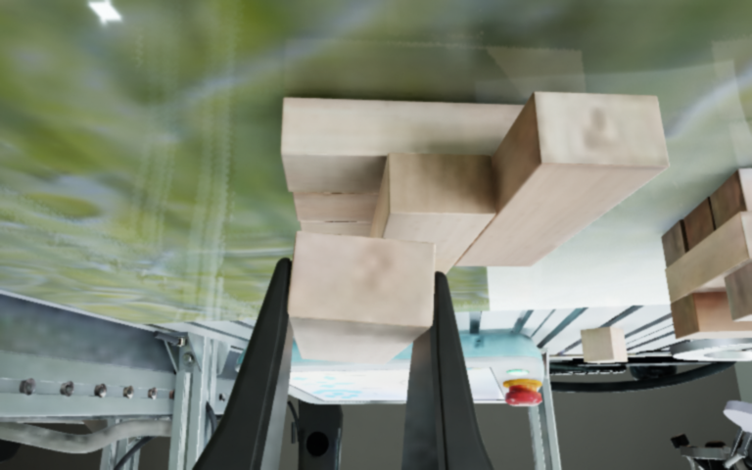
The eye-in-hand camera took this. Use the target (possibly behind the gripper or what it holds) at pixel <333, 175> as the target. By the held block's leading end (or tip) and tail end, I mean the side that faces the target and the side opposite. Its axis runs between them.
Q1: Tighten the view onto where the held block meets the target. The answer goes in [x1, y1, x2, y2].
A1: [220, 60, 530, 370]
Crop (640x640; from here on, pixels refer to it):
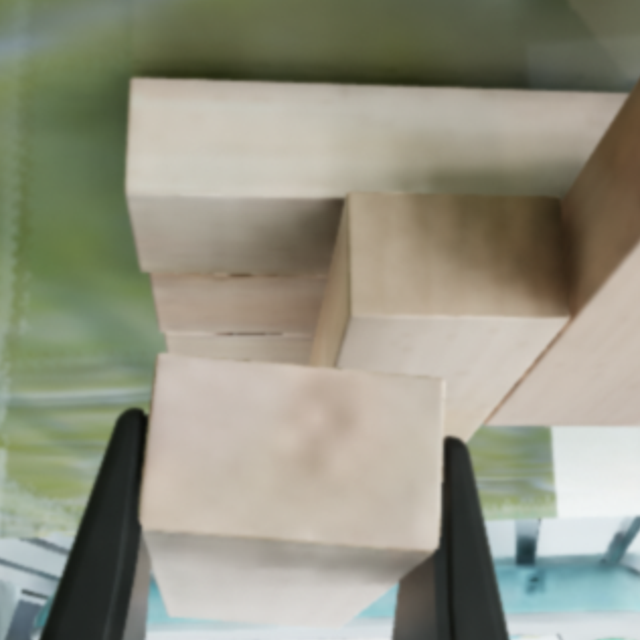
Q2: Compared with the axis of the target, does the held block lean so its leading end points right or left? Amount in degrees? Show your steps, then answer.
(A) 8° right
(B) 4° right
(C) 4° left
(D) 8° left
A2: Leading end at (276, 462)
10 mm back along its center line: (270, 550)
If it were straight, that would be at (276, 550)
The difference has a component of 6.7 px left
At about 9.08 px/mm, that's 6.7 / 9.08 = 0.7 mm
Its tail end leans asin(0.7 / 10) = 4° that way, so its leading end points right
So: B
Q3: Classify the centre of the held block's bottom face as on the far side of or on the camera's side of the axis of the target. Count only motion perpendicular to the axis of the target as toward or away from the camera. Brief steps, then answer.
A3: Leading end at (276, 462), target at (234, 238)
Gap along the axis ≈ 28.1 mm
Pushed straight on, it lands at (277, 233)
Its miss has a component of 6.1 px towards the camera
Scale that way ≈ 3.3 px/mm
Offset = 6.1 / 3.3 = 1.8 mm
So: camera's side
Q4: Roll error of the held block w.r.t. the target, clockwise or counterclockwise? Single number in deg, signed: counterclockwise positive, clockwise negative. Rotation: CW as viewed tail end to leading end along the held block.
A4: -1
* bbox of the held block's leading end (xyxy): [155, 350, 446, 525]
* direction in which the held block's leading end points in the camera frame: [0.06, -0.95, 0.31]
